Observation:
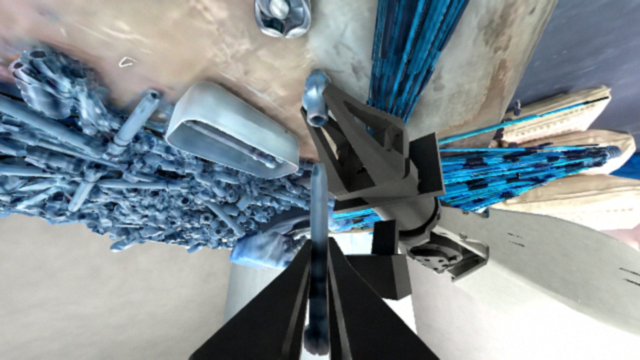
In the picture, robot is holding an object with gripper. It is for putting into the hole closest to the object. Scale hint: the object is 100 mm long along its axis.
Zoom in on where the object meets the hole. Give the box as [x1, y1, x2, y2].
[230, 90, 390, 250]
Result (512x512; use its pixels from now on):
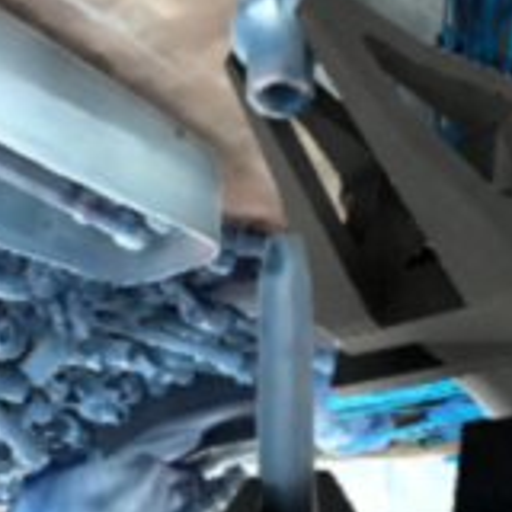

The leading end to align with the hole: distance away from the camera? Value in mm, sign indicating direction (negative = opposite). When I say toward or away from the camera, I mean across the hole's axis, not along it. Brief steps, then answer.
Leading end at [284, 238], hole at [281, 98]
Gap along the axis ≈ 34.3 mm
Pushed straight in, it lands at [282, 97]
Its miss has a component of 1.2 px toward the camera
Scale that way ≈ 2.93 px/mm
Offset = 1.2 / 2.93 = 0.4 mm
=> 0.4

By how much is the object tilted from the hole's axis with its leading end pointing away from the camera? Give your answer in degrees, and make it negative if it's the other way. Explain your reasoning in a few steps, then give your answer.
If it were straight, the object would be seen about 65° from end-on
It's seen about 73° from end-on
Its back end leans 73 - 65 = 8° away from the camera, so its leading end points toward the camera
=> -8

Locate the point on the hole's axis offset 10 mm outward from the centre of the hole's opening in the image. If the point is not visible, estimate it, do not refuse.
[281, 136]

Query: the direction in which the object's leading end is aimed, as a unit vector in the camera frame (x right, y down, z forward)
[-0.01, -0.98, 0.22]

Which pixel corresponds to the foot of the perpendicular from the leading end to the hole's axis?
[282, 239]
